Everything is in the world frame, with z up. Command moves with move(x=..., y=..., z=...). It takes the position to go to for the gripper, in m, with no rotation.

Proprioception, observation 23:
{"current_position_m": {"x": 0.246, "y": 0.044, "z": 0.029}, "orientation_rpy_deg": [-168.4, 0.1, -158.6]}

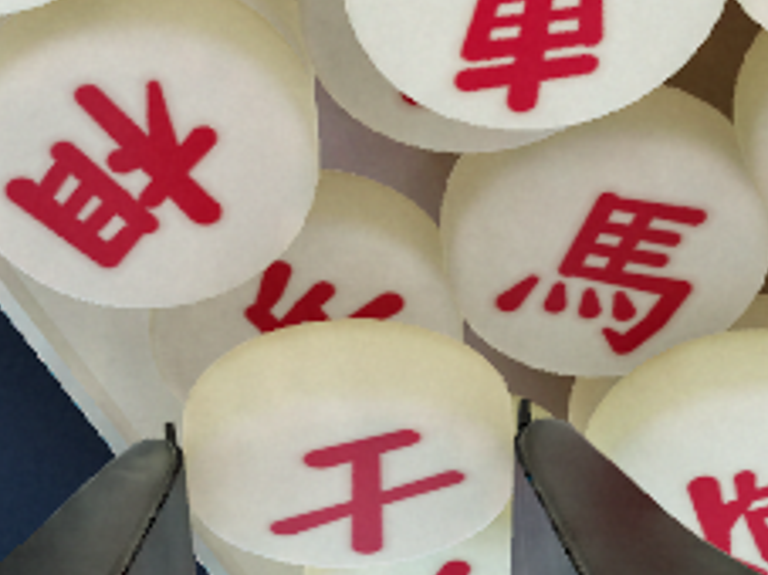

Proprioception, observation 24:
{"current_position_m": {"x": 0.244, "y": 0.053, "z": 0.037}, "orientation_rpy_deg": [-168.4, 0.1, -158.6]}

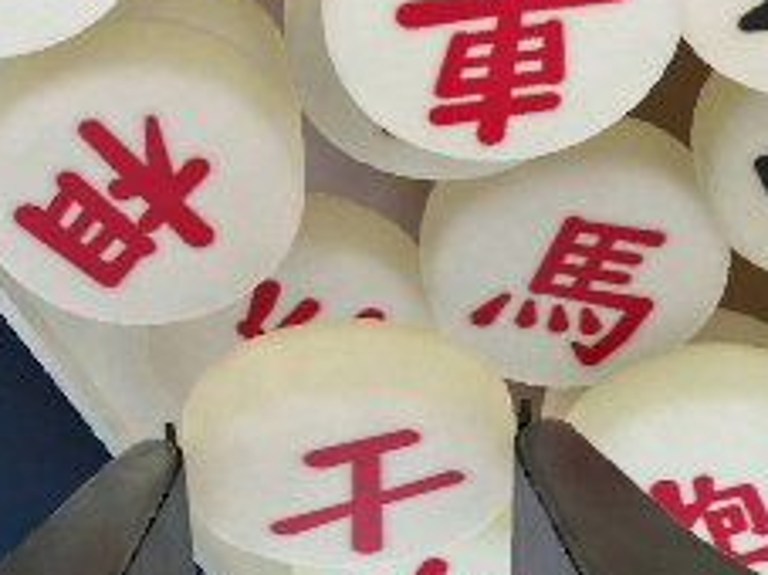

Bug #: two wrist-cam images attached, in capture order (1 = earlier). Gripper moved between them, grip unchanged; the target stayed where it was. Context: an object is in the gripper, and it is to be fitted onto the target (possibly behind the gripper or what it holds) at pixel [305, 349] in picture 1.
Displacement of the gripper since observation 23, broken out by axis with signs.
{"x": -0.002, "y": 0.009, "z": 0.008}

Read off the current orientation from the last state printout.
[-168.4, 0.1, -158.6]
